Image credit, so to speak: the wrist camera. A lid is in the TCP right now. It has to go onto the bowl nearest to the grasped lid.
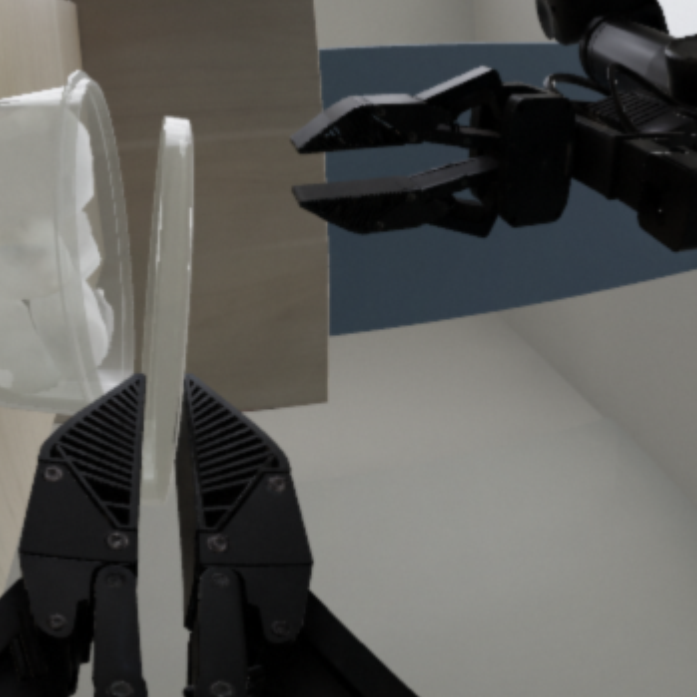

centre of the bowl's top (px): [110, 250]
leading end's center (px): [148, 310]
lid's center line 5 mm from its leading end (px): [160, 311]
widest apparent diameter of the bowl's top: 346 px
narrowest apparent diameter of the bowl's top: 53 px
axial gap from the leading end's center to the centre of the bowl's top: 15.2 mm
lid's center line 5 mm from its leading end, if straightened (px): [160, 309]

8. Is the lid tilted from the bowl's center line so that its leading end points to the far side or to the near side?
near side

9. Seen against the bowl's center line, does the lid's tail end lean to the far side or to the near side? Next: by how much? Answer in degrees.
far side, 6 degrees

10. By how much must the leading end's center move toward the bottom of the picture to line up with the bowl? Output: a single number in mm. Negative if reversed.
-26.2

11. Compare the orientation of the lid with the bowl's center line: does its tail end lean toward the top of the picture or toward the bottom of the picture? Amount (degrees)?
down, 9 degrees

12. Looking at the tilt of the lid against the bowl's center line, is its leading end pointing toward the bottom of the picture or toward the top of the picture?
up

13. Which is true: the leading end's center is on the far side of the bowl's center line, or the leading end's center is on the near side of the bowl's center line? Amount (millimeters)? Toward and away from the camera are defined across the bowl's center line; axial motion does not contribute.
Unclear from this view: somewhere between 24.0 mm to the near side and 0.0 mm. A closer look or another angle would help.
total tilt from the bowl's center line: 11 degrees
